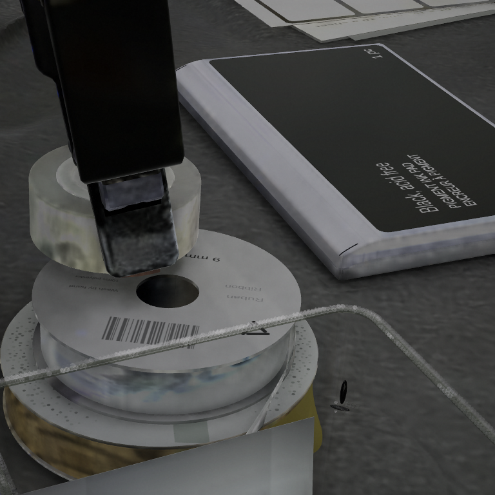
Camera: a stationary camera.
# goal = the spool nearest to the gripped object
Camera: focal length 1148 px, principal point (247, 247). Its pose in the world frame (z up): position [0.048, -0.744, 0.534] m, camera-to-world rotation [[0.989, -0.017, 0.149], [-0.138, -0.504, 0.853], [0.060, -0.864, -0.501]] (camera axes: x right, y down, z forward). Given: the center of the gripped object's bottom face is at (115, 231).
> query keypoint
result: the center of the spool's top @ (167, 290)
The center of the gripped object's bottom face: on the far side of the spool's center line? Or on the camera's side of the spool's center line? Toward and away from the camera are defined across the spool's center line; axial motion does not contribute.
far side

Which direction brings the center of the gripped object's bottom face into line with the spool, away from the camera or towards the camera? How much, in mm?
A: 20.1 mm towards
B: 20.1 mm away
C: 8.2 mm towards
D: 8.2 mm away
A
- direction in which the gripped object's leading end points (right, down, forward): [-0.07, 0.86, 0.50]
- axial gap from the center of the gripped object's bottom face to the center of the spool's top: 9.1 mm

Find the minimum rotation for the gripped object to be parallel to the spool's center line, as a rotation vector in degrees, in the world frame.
[0, -1, 0]
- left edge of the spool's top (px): (31, 288)
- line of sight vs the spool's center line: 58°

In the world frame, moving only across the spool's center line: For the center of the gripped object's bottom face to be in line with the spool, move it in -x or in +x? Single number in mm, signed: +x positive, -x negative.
+15.2
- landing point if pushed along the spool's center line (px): (115, 256)

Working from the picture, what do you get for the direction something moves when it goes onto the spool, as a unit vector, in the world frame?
[0.00, 0.00, -1.00]
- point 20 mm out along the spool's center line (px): (169, 234)

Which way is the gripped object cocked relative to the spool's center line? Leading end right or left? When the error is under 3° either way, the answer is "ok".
ok
